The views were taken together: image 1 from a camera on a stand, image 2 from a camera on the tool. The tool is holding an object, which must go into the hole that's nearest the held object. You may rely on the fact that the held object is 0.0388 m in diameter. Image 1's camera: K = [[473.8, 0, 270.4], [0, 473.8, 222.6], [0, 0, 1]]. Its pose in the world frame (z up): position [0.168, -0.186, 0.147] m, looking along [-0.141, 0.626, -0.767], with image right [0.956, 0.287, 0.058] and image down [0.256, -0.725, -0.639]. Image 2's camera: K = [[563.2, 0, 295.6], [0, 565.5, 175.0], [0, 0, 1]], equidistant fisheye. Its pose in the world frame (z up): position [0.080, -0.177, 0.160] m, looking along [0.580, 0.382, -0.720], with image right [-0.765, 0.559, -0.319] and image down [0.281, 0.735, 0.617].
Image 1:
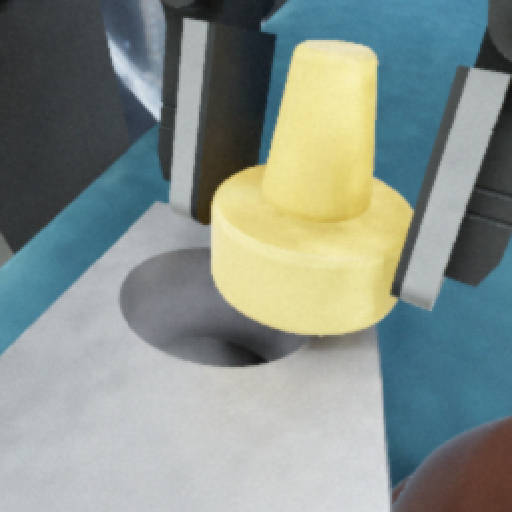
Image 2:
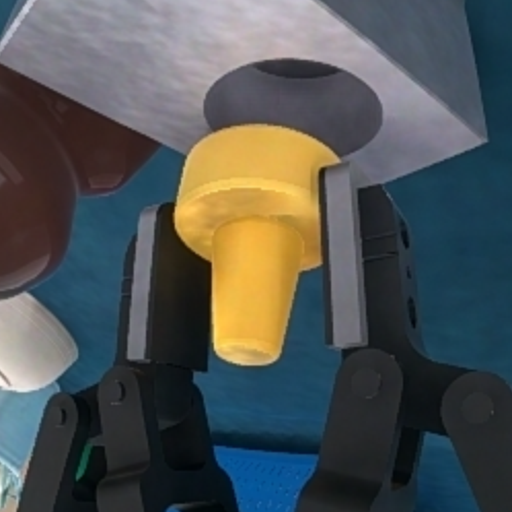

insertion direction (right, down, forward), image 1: [-0.18, 0.89, 0.42]
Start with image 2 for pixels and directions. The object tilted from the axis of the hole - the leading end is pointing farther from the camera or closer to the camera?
farther
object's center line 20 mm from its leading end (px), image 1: (317, 186)
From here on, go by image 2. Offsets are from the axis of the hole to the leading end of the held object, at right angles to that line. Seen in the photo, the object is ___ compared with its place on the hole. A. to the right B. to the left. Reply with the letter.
B
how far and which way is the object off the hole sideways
5.3 mm left
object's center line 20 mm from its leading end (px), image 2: (257, 248)
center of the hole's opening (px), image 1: (221, 296)
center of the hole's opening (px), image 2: (292, 117)
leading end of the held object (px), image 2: (265, 175)
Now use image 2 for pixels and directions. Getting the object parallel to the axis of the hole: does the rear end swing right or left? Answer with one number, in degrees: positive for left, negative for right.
-1
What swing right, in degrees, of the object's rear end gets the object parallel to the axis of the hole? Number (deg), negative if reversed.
1
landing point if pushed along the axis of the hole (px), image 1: (299, 296)
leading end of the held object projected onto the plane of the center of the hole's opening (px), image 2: (267, 153)
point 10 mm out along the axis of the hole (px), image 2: (290, 156)
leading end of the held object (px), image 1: (305, 272)
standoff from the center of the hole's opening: 6.0 mm
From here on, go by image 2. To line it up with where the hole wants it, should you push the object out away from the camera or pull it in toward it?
Pull in
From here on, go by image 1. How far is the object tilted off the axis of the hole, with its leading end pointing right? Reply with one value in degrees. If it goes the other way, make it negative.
5
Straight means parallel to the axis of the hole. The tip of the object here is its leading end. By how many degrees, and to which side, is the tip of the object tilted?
5° to the right
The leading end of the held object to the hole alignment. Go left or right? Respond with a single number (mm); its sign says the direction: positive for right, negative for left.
-16.0
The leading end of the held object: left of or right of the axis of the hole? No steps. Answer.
right
